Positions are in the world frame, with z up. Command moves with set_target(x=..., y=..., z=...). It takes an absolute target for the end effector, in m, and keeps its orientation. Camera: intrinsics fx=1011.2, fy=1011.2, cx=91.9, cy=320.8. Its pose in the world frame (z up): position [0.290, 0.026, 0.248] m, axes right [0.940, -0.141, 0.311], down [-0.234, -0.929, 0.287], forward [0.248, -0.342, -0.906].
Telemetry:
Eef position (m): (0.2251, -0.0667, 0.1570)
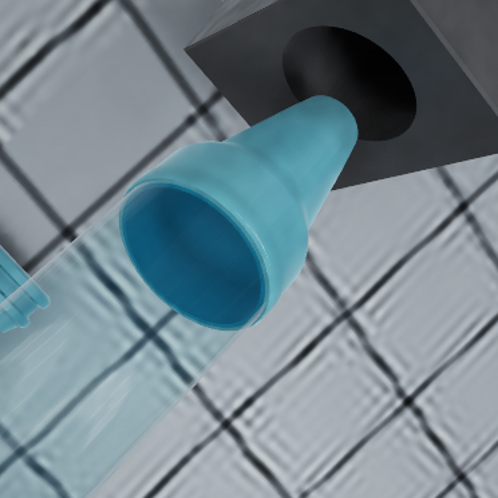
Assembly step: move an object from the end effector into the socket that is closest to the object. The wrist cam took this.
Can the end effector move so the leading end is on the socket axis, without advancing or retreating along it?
set_target(x=0.2239, y=-0.0619, z=0.1615)
